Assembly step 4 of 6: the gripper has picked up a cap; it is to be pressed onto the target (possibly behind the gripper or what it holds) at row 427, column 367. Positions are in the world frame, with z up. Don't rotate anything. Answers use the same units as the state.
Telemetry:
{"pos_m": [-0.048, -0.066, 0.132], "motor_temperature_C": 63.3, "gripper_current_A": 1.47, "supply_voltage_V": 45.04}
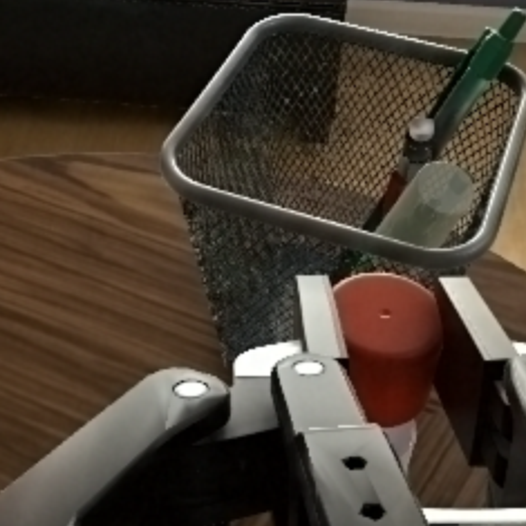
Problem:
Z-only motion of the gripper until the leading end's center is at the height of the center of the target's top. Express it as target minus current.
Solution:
[0.000, 0.000, -0.019]
